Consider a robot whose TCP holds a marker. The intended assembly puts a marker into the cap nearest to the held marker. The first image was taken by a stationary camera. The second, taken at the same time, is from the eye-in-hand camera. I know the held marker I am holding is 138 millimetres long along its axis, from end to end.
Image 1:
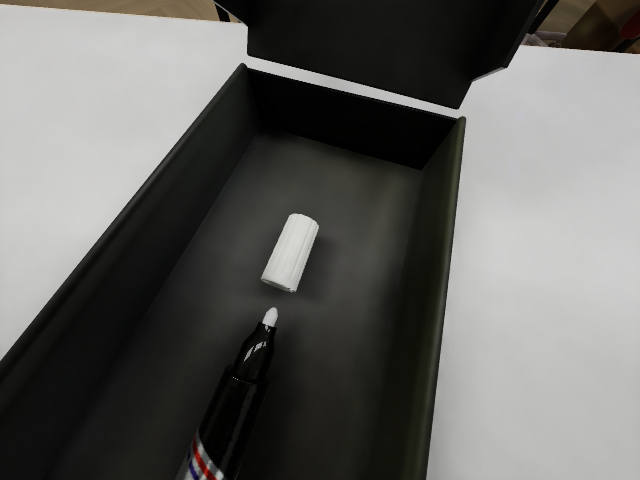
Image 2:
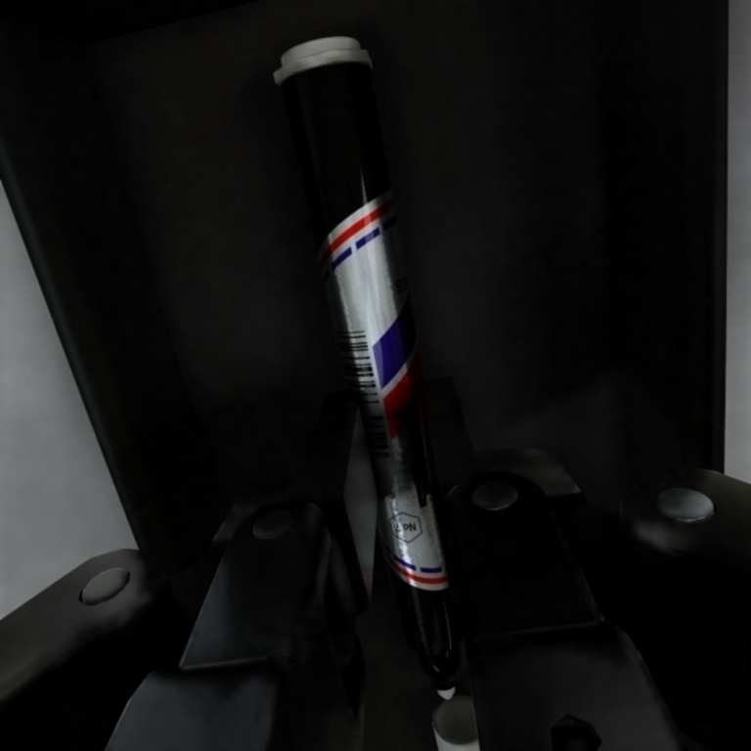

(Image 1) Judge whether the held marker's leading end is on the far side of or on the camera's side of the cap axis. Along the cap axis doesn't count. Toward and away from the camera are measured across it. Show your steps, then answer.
Image 1: leading end at [274, 307], cap at [277, 286]
Image 2: leading end at [447, 697], cap at [459, 717]
Let g be the gap along the axis, d the offset away from image 1's camera, and s the offset to the right in image 1
s ≈ 1.8 mm
In image 1 it looks 7.0 mm out along the axis: 1.0 g + 0.1 d = 7.0
In image 2 it looks 4.3 mm out along the axis: 0.62 g + 0.76 d + 0.2 s = 4.3
Solving: g = 7.1 mm, d = -0.6 mm
Final answer: Camera's side
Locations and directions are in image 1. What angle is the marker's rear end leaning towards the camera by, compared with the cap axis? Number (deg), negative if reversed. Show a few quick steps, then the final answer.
Leading end at [274, 307]
30 mm back along its center line: [235, 406]
If it were straight, that would be at [235, 406]
The difference has a component of 0.2 px towards the camera
At about 1.54 px/mm, that's 0.2 / 1.54 = 0.1 mm
Its rear end leans asin(0.1 / 30) = 0° that way
Final answer: 0
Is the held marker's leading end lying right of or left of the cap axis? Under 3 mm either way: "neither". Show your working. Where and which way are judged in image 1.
Leading end at [274, 307], cap at [277, 286]
Gap along the axis ≈ 7.1 mm
Pushed straight in, it lands at [282, 287]
Its miss has a component of 5.0 px right
Scale that way ≈ 2.75 px/mm
Offset = 5.0 / 2.75 = 1.8 mm
Final answer: neither
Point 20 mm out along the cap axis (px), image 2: [447, 653]
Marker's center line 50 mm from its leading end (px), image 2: [412, 519]
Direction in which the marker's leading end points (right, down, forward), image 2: [0.19, 0.93, 0.31]
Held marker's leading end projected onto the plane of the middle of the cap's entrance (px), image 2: [452, 719]
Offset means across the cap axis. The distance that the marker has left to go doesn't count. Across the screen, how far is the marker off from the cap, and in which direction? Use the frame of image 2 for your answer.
1.9 mm to the left
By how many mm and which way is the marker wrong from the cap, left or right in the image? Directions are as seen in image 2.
1.9 mm left
